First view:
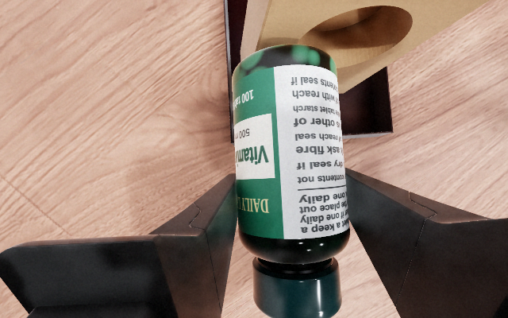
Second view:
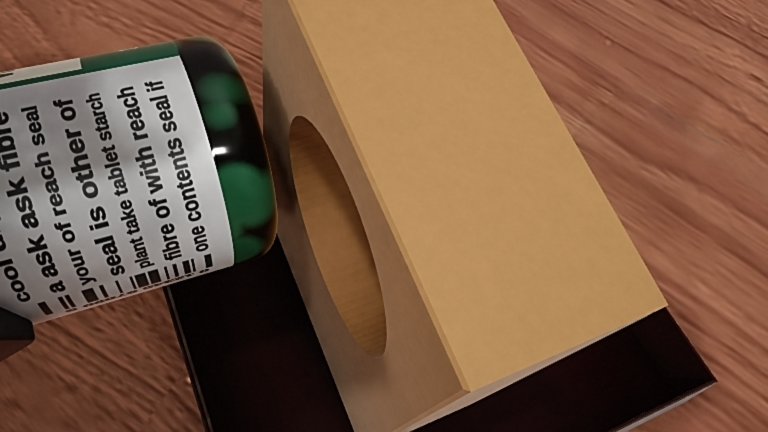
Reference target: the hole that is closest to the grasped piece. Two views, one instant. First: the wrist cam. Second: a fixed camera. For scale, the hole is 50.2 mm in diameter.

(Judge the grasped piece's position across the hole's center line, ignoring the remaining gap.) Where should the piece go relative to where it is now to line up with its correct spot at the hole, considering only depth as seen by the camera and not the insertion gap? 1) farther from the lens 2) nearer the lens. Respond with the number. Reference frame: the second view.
2
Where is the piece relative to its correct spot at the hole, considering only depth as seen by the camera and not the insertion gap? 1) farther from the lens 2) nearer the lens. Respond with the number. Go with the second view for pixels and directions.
1
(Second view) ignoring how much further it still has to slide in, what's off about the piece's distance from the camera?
it's too far
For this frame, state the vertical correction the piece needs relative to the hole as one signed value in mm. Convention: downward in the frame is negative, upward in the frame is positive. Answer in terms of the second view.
-24 mm
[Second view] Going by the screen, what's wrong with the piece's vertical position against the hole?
It's high
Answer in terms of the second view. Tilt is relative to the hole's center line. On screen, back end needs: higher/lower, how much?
Lower, 2°
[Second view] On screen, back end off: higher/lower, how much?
Higher, 2°
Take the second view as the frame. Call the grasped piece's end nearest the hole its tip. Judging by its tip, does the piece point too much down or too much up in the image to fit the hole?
down
